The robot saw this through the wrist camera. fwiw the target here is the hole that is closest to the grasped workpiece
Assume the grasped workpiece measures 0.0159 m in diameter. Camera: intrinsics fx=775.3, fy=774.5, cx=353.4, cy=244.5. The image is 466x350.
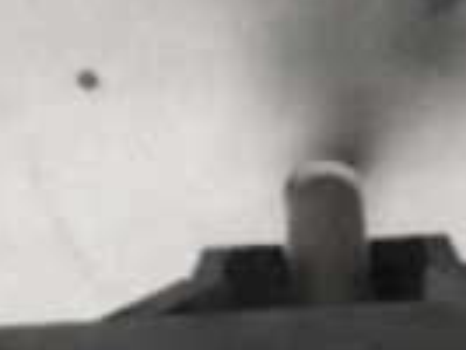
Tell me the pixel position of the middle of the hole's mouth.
(323, 196)
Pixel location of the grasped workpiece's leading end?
(324, 206)
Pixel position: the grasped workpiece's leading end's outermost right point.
(363, 203)
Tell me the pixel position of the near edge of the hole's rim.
(321, 160)
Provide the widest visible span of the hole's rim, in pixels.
80
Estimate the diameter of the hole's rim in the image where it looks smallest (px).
68
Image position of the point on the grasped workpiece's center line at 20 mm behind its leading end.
(328, 266)
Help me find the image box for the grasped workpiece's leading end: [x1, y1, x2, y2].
[286, 173, 363, 237]
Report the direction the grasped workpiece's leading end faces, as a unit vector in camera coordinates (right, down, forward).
[-0.06, -0.60, 0.80]
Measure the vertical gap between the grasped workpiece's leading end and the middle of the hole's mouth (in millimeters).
6.7
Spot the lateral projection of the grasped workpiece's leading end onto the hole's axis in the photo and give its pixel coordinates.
(325, 212)
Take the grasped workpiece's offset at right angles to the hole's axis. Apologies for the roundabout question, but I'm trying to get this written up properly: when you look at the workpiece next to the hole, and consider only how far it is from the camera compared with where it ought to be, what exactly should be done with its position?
Move it farther from the camera
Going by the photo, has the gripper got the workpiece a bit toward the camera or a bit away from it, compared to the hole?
A bit toward the camera, 1.6 mm.
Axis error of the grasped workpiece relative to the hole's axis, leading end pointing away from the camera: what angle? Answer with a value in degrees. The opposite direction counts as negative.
-2
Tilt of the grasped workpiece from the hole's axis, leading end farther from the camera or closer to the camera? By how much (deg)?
2° closer
